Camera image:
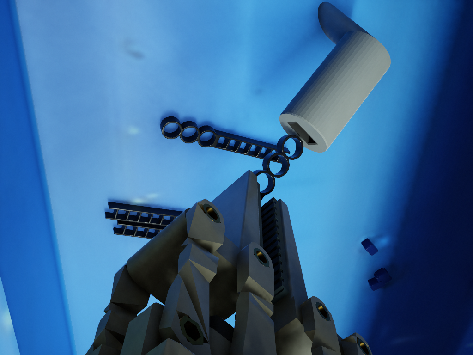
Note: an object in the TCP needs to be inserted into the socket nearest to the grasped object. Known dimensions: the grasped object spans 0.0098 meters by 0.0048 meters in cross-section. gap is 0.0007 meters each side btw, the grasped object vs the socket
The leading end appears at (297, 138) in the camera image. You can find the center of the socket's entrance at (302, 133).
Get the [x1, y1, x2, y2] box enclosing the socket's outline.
[289, 123, 315, 143]

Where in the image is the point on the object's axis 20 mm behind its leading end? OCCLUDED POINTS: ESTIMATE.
(266, 176)

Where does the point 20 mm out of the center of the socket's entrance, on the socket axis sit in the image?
(272, 172)

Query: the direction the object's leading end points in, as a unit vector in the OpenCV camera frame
[0.63, -0.76, 0.17]

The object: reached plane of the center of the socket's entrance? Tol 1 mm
yes

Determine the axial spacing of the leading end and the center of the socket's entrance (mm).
0.8 mm

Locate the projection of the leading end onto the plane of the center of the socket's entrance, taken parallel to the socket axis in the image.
(298, 136)

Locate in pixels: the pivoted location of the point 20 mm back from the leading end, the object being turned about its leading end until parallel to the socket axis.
(267, 176)

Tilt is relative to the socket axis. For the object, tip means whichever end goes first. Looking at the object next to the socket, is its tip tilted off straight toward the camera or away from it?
Its tip is tilted off toward the camera.

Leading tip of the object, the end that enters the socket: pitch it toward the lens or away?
Away

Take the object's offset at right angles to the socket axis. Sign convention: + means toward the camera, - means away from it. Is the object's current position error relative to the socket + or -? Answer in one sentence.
The error is -.

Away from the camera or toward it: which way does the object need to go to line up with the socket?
toward

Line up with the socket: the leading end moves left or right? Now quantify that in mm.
right, 0.4 mm

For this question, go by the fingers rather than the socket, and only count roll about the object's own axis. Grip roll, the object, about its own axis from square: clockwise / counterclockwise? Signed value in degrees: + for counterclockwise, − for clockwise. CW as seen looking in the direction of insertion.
-1
